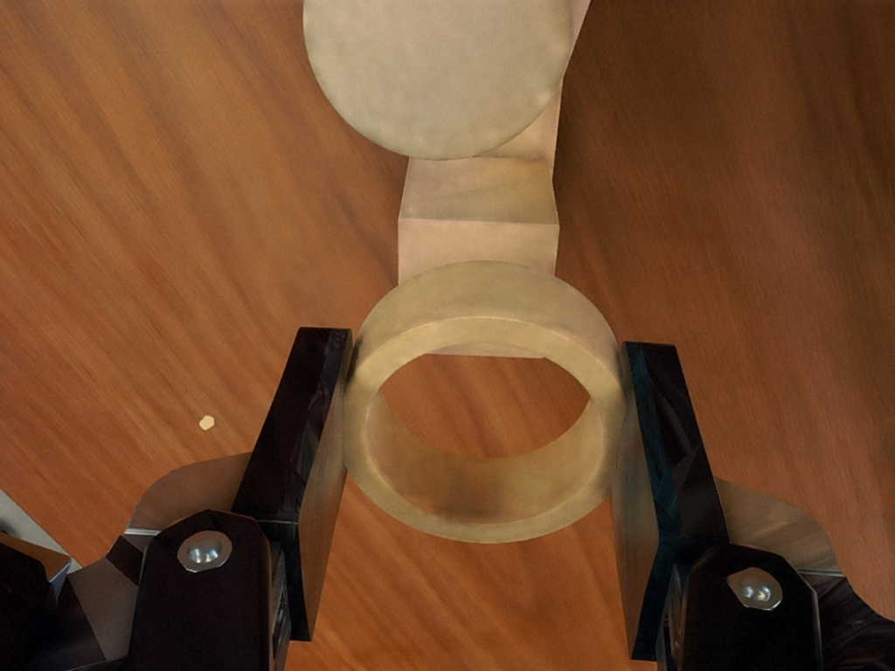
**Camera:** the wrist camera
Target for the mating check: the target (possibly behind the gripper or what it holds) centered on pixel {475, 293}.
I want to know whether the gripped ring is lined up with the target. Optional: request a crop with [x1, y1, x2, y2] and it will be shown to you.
[240, 20, 740, 520]
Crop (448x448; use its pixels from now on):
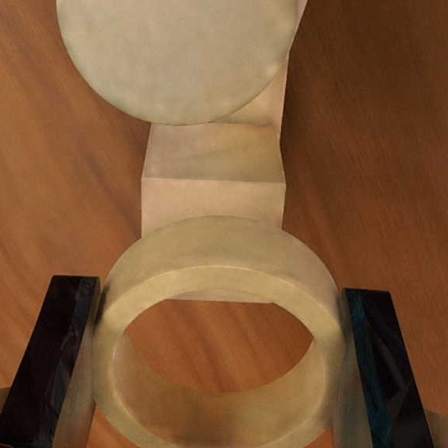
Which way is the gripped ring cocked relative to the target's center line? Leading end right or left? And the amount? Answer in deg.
1° right
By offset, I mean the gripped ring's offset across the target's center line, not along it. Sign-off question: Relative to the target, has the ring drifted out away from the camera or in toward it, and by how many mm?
In toward the camera, 3.0 mm
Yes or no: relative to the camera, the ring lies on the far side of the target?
No
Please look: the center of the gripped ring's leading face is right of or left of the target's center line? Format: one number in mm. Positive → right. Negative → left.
1.8
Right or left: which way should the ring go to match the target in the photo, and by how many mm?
Left, 1.8 mm
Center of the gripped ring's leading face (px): (219, 318)
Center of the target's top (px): (210, 245)
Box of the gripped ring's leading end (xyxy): [101, 213, 341, 406]
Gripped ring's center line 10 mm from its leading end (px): (218, 356)
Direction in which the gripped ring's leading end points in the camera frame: [0.06, -0.56, 0.83]
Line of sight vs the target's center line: 31°
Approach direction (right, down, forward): [0.04, -0.56, 0.83]
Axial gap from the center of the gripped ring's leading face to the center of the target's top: 28.8 mm
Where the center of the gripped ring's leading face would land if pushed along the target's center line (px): (219, 232)
